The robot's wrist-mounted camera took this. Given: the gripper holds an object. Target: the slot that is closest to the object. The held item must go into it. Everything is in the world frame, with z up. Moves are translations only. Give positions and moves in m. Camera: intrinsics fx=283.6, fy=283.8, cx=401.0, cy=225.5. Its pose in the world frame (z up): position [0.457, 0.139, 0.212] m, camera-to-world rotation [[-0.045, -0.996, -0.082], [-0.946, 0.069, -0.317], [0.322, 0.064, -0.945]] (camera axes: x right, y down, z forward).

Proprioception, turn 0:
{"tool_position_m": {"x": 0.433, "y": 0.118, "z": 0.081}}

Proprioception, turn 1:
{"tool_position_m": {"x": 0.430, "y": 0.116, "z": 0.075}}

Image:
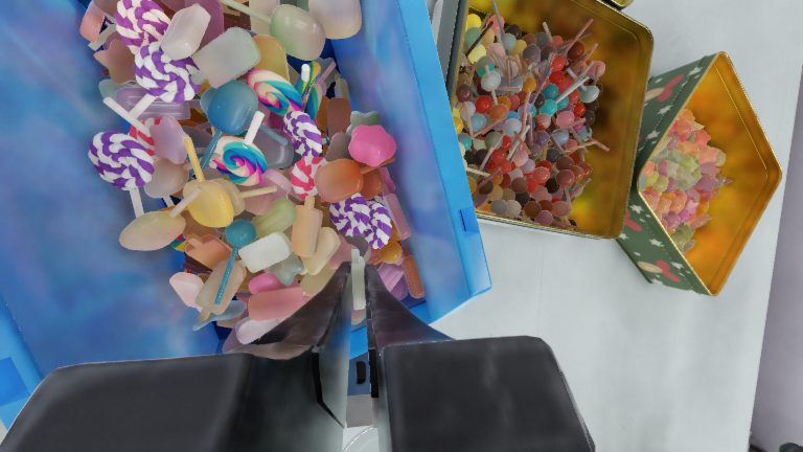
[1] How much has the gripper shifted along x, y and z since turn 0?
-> {"x": -0.003, "y": -0.002, "z": -0.006}
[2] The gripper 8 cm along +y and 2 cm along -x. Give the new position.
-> {"x": 0.410, "y": 0.196, "z": 0.075}
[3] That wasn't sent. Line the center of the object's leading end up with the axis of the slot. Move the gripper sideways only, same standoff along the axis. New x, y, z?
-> {"x": 0.430, "y": 0.118, "z": 0.076}
